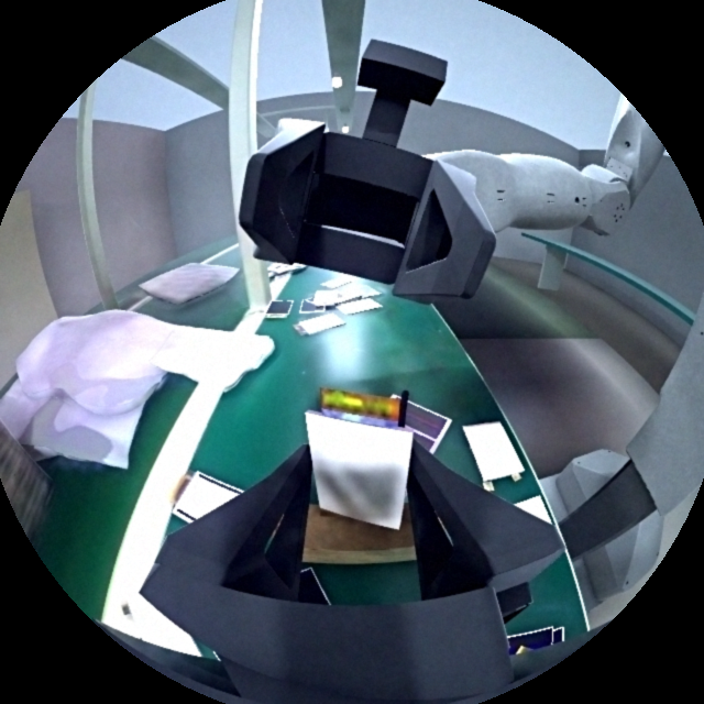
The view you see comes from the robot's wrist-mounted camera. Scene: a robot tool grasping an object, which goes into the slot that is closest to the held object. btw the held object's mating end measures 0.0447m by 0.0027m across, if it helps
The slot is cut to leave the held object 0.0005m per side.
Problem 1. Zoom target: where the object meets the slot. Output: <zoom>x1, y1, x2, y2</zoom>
<zoom>230, 340, 440, 550</zoom>
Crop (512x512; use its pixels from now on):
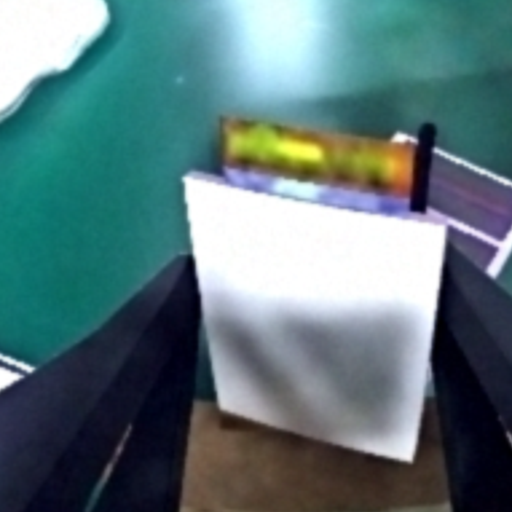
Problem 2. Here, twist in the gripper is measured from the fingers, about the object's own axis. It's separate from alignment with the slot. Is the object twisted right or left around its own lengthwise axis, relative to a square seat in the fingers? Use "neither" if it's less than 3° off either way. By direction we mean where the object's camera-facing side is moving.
left
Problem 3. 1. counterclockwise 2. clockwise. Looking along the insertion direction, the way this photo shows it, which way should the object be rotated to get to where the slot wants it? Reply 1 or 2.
1
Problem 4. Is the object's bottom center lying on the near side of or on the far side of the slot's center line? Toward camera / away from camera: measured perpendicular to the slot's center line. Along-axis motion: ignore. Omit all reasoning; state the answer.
near side
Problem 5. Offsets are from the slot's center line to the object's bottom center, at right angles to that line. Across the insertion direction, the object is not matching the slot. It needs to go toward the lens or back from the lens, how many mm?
Back from the lens, 5.6 mm.
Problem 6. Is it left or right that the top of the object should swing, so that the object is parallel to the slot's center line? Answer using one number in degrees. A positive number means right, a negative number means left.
1
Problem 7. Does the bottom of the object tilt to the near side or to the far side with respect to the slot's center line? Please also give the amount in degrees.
near side, 15°
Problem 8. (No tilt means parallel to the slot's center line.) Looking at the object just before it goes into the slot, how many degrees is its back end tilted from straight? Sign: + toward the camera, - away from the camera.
-15°
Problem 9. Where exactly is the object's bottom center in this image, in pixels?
x=313, y=433
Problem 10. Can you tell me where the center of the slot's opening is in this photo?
x=317, y=423
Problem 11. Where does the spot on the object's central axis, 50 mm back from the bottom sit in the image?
x=311, y=264
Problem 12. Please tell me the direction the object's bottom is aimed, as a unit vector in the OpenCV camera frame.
[0.02, 0.95, 0.31]
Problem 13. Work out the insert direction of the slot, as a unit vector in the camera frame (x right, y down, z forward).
[0.01, 0.83, 0.55]
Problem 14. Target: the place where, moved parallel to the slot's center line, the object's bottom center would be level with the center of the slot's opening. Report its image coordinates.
x=313, y=445
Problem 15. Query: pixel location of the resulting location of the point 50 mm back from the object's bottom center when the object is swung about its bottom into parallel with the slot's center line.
x=315, y=327
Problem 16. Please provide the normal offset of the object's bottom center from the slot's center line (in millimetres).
5.7 mm
